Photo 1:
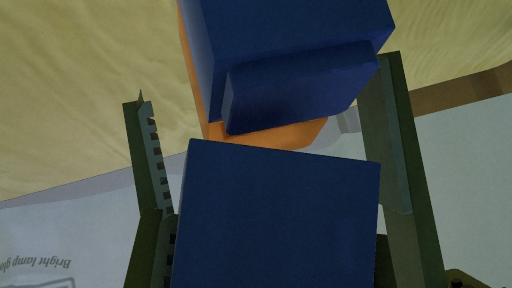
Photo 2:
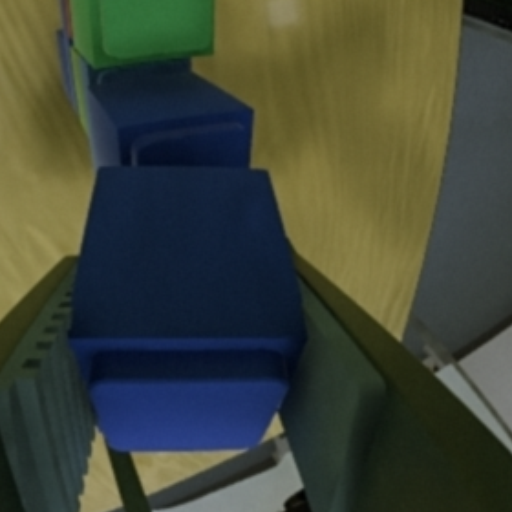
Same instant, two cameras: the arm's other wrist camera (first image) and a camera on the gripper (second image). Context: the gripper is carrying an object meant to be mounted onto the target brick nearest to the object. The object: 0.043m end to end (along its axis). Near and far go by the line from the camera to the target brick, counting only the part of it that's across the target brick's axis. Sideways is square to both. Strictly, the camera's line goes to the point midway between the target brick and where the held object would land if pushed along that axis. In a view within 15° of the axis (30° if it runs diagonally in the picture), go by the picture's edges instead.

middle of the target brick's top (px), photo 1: (298, 103)
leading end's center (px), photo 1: (270, 163)
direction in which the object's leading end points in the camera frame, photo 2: [-0.05, -0.82, 0.58]
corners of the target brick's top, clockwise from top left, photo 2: (134, 144), (254, 126), (246, 225), (143, 248)
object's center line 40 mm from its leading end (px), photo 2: (186, 404)
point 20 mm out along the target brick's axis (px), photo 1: (326, 204)
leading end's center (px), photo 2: (181, 228)
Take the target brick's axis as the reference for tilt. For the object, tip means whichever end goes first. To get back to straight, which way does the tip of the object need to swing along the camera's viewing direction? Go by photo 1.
Away from the camera
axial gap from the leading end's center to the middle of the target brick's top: 9.5 mm
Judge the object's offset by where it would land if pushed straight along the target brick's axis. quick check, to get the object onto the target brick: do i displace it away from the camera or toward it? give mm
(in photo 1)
toward the camera, 1.4 mm
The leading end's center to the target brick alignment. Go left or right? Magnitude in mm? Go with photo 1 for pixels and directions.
right, 8.0 mm
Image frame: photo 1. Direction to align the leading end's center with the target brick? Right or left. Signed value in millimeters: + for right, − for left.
8.0
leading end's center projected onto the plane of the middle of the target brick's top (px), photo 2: (166, 206)
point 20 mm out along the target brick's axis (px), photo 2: (235, 235)
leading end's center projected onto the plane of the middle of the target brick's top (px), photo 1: (258, 116)
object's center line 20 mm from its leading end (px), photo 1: (260, 270)
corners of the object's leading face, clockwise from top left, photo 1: (189, 137), (382, 162), (329, 182), (183, 164)
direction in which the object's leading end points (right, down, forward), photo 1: [0.10, -0.98, 0.18]
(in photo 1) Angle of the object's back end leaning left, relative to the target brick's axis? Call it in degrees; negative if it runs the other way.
20
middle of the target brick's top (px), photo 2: (197, 188)
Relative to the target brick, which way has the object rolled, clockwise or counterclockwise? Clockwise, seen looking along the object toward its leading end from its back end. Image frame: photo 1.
clockwise
